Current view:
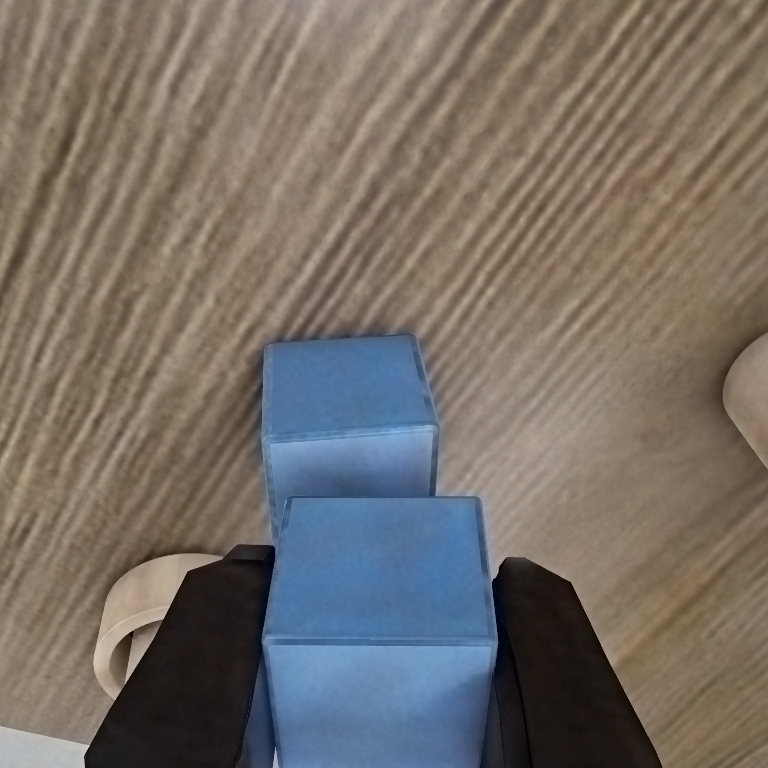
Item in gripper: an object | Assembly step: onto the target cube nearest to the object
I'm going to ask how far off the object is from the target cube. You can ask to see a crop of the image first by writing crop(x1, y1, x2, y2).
crop(120, 320, 560, 760)
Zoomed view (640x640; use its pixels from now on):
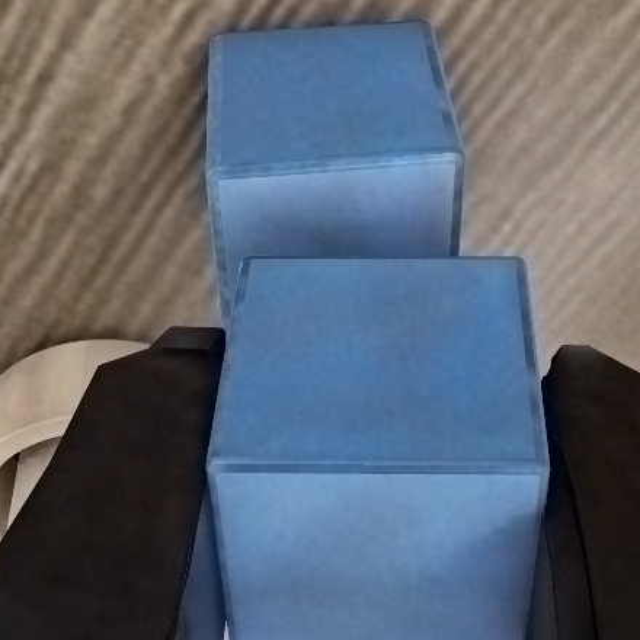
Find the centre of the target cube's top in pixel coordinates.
[339, 264]
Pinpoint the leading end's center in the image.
[383, 354]
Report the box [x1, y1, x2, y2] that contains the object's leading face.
[239, 250, 527, 445]
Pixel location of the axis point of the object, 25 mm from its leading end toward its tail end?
[378, 555]
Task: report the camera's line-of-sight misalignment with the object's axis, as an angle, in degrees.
47°
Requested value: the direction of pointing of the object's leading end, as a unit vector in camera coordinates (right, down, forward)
[0.02, -0.57, 0.82]
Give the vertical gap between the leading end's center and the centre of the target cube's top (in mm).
13 mm
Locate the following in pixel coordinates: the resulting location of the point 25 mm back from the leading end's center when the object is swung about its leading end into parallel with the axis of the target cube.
[410, 555]
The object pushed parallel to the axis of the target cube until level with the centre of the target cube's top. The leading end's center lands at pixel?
[372, 273]
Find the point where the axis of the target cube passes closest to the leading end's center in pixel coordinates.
[348, 345]
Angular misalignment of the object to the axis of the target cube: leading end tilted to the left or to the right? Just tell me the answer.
Right
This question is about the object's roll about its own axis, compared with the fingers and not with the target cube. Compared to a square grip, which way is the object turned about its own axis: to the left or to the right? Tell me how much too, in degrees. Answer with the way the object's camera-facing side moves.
Left, 1°
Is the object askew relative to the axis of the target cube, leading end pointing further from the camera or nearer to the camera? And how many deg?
Further, 1°
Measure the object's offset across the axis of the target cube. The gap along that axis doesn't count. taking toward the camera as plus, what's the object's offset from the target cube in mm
-2 mm
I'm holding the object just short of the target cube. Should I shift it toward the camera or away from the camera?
I should shift it toward the camera.
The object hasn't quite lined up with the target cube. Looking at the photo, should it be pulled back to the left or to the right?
It should be pulled back to the left.
